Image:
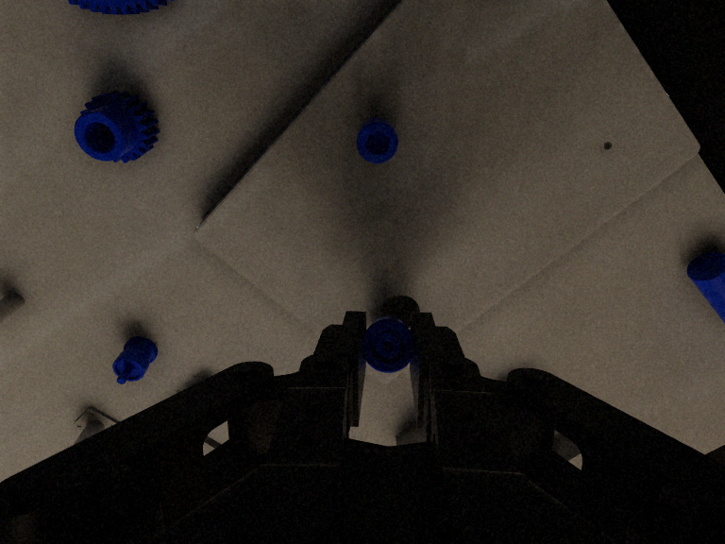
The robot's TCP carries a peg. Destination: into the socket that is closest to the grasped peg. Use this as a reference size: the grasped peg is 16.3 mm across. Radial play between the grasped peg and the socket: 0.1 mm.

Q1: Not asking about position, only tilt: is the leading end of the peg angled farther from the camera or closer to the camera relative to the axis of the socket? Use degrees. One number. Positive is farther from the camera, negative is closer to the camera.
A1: 33

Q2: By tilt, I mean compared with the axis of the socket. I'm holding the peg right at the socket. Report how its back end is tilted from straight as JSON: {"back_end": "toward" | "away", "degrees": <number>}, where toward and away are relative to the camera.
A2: {"back_end": "toward", "degrees": 33}

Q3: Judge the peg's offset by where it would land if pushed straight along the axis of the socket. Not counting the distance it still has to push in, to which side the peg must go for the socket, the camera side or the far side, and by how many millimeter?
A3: To the camera side, 7.2 mm.

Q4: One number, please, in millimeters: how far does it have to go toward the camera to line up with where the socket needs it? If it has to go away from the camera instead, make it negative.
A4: +7.2 mm
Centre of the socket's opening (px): x=399, y=313
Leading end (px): x=388, y=336
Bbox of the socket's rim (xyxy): [378, 295, 419, 329]
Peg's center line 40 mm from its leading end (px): x=388, y=343
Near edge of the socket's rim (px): x=397, y=295
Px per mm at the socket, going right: 2.4
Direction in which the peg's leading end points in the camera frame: [0.05, 0.07, 1.00]
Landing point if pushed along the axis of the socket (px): x=387, y=328
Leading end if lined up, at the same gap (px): x=400, y=320
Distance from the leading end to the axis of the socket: 9.0 mm
